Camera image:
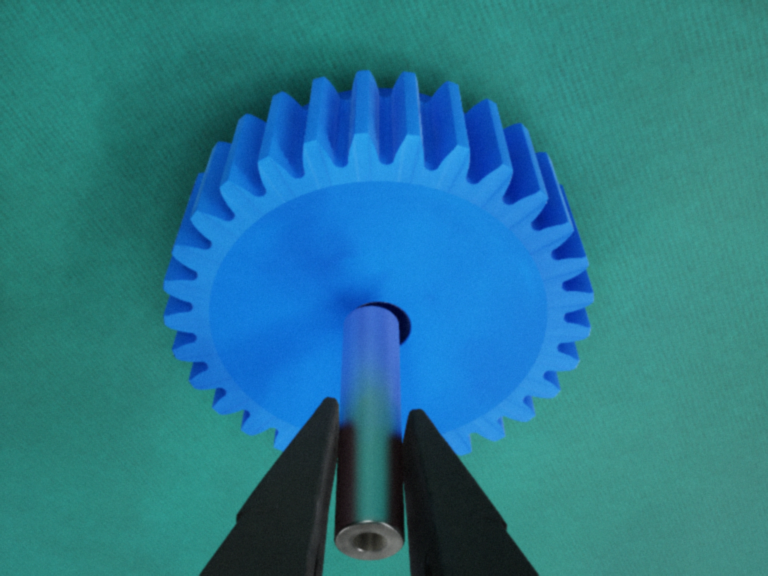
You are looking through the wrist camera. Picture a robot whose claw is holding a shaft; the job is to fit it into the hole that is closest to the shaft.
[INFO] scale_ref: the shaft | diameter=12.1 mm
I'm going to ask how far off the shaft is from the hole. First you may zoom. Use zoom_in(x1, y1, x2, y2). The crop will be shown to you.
zoom_in(280, 240, 560, 520)
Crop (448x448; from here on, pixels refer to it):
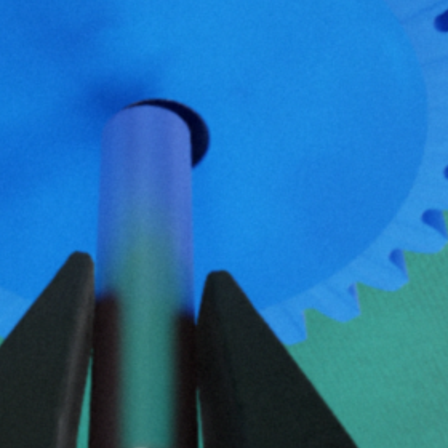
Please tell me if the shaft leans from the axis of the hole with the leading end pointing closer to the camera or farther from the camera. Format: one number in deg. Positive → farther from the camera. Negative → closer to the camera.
-4.4
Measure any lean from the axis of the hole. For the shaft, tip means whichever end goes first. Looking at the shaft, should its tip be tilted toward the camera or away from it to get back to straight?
away
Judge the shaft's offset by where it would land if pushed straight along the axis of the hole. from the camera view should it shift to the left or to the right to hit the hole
to the right
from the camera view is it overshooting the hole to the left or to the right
to the left
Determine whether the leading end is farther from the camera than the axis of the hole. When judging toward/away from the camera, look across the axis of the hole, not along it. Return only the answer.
no
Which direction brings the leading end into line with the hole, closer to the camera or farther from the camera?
farther
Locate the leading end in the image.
(145, 136)
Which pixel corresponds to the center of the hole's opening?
(157, 140)
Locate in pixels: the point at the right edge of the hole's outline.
(206, 140)
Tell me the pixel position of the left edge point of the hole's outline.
(108, 140)
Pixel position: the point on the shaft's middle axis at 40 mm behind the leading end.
(143, 380)
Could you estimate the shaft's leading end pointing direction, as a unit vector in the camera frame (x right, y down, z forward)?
[-0.01, -0.66, 0.75]
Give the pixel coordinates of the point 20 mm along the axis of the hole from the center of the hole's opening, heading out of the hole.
(157, 238)
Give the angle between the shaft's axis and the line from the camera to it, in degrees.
44.0°
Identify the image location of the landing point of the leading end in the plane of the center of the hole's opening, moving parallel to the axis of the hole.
(146, 104)
